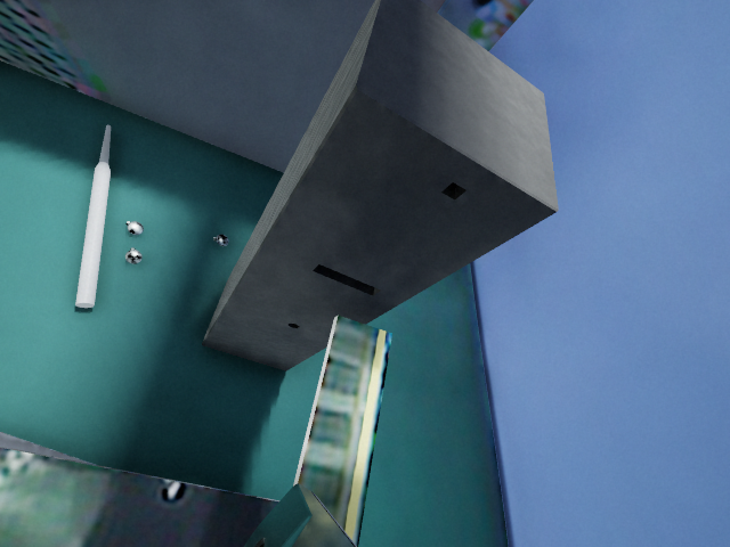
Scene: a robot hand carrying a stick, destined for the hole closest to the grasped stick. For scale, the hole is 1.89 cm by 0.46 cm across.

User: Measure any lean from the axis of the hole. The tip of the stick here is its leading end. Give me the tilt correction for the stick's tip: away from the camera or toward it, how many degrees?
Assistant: Away from the camera, 3°
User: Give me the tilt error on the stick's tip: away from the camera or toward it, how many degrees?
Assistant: Toward the camera, 3°
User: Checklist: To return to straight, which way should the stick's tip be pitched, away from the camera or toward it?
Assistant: The tip should be pitched 3° away from the camera.
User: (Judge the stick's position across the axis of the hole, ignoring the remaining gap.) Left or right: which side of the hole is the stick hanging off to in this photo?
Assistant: right
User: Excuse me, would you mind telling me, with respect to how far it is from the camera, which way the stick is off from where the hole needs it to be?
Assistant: Too far from the camera
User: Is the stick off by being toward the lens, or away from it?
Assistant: Away from the lens, 8.3 mm.
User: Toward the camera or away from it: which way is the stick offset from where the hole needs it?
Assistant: Away
